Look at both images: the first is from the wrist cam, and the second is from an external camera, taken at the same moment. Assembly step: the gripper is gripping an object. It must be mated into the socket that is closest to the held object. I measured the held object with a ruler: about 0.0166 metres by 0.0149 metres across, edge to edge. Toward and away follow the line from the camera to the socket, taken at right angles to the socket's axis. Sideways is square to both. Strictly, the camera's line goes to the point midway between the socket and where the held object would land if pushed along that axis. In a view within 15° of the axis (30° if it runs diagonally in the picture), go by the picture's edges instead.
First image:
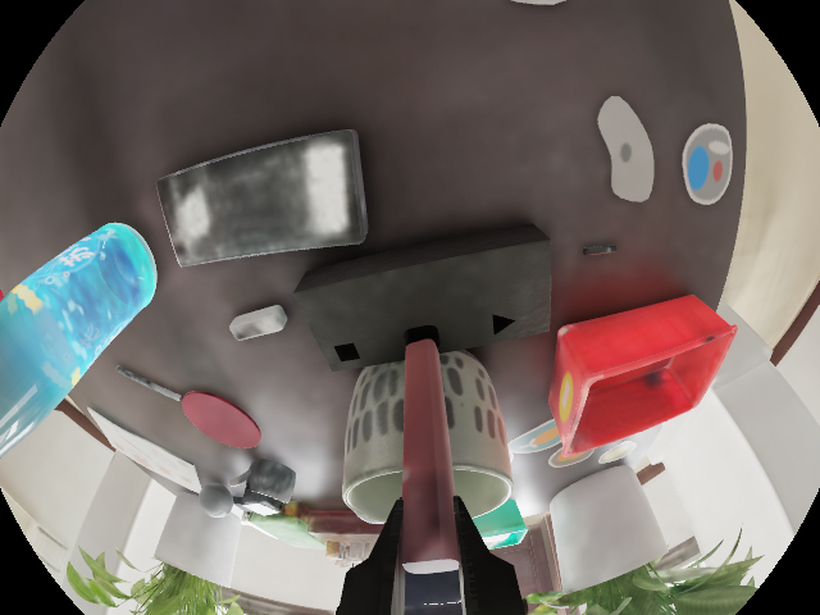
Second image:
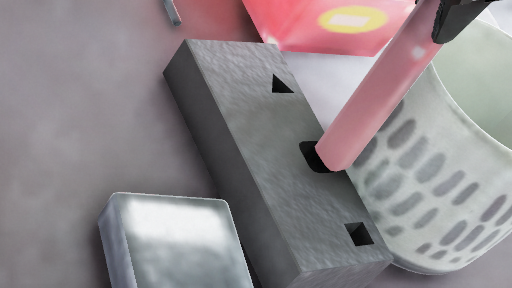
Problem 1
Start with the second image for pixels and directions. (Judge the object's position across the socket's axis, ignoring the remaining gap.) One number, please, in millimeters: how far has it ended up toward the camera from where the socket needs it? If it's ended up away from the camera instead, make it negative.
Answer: -5.1 mm
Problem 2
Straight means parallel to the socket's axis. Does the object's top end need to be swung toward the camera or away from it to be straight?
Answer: The top end needs to be swung away from the camera.
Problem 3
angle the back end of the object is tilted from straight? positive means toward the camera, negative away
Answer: +5°
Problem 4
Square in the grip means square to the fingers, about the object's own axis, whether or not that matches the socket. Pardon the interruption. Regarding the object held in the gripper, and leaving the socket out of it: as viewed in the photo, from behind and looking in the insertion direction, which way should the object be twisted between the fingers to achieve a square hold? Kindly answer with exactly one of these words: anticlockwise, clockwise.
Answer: clockwise
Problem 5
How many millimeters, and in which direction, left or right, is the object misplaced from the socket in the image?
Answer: 5.0 mm, right
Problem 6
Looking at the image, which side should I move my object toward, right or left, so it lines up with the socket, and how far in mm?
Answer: Left, 5.0 mm
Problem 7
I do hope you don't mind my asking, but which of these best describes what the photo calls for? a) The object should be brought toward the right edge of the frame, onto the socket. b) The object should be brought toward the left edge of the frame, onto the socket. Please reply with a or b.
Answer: b
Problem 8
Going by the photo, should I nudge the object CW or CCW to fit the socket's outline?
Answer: Nudge it 6° CW.
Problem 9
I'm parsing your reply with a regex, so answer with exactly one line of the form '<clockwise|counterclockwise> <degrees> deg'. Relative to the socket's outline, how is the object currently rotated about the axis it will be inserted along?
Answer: counterclockwise 6 deg
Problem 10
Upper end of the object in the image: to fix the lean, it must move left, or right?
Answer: right
